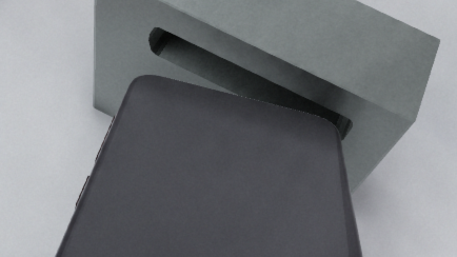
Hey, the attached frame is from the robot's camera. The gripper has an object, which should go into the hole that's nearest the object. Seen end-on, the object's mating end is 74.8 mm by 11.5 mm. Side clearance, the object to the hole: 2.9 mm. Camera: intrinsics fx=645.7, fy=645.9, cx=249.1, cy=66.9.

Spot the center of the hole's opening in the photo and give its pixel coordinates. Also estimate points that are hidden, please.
(247, 85)
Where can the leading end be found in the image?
(234, 105)
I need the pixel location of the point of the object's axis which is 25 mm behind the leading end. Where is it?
(231, 143)
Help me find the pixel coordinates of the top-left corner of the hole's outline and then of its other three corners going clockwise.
(150, 23), (356, 122), (340, 144), (147, 50)
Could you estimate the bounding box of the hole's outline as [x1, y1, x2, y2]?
[147, 23, 356, 144]
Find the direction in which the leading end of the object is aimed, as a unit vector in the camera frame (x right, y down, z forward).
[0.02, -0.43, 0.90]
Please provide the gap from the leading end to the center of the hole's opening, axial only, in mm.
10.8
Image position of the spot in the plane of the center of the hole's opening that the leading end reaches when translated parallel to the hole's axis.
(246, 83)
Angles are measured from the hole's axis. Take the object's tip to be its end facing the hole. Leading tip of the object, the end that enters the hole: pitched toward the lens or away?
Away
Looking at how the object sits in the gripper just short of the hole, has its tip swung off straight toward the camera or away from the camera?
Its tip has swung 31.1° away from the camera.
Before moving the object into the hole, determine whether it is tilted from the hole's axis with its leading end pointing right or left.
Left
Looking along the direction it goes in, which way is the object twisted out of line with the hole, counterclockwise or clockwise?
It's twisted 3.0° counterclockwise out of line.
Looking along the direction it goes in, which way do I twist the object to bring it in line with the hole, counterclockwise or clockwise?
Twist it 3.0° clockwise.
